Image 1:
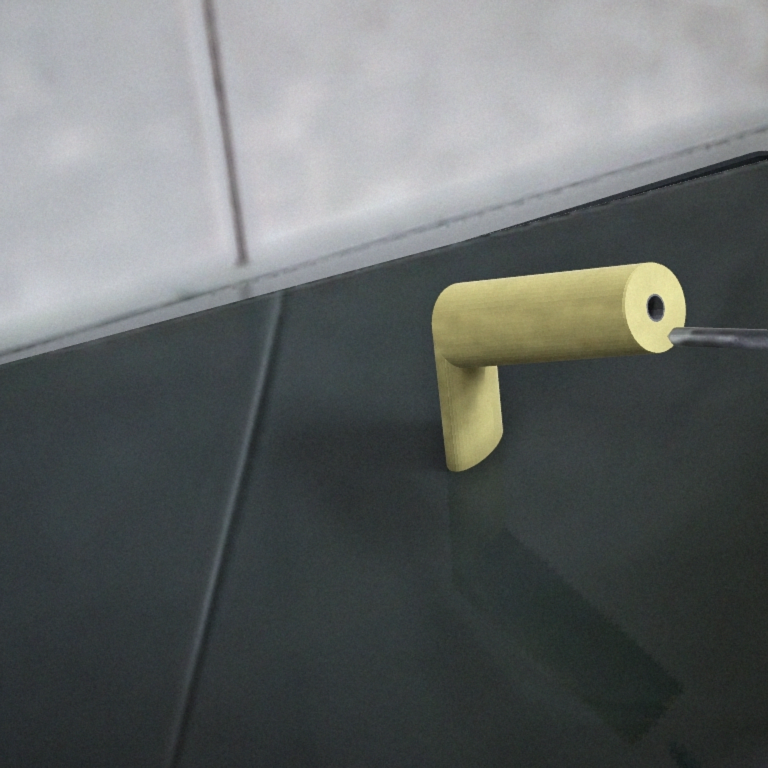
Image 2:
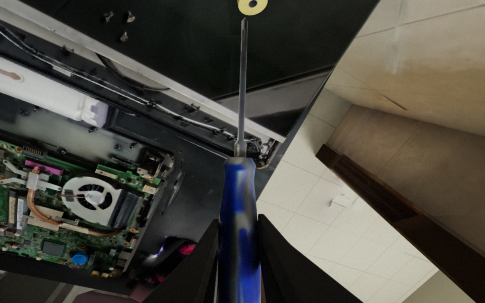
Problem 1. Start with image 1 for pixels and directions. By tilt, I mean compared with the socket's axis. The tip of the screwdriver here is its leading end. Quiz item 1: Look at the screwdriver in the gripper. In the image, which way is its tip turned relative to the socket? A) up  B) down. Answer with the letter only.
A
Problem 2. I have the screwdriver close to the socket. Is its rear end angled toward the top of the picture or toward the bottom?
Bottom
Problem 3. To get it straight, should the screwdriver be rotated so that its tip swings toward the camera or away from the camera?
Toward the camera
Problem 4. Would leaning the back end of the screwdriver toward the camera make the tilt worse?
Yes
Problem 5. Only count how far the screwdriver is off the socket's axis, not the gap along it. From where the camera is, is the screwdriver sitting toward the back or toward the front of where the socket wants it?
front
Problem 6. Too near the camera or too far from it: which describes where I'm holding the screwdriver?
Too near the camera.
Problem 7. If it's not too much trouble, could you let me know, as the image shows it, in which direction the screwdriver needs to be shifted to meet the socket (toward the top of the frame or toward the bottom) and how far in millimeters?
Toward the top of the frame, 5.8 mm
